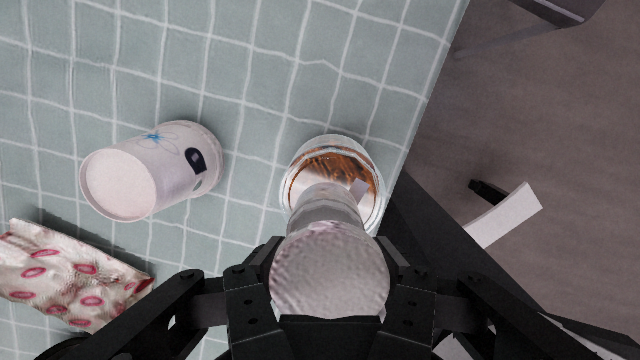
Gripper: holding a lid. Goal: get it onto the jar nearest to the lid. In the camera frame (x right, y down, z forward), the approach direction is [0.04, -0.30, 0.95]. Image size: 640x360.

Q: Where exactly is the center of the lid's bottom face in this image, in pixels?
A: (328, 271)
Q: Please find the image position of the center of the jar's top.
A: (325, 242)
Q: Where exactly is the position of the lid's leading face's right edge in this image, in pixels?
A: (385, 272)
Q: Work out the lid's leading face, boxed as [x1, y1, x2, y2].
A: [272, 220, 385, 316]
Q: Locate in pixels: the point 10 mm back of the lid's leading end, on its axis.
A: (328, 285)
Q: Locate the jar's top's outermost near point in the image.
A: (325, 204)
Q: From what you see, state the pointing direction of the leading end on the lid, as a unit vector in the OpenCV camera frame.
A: [0.03, -0.29, 0.96]
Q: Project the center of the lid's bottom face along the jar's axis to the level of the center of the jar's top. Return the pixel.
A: (329, 238)
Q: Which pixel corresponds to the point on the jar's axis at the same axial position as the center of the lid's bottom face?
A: (324, 276)
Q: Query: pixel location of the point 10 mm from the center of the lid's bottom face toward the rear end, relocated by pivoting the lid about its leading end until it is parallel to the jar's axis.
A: (328, 285)
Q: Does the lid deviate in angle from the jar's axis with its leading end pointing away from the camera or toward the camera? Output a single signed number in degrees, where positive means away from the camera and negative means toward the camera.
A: 0.6
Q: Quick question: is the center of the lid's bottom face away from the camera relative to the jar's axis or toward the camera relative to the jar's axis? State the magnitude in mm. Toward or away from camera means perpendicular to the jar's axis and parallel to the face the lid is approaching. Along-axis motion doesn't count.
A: Toward, 3 mm
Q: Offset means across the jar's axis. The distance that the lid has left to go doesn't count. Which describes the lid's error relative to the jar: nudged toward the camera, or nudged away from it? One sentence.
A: It's nudged toward the camera.
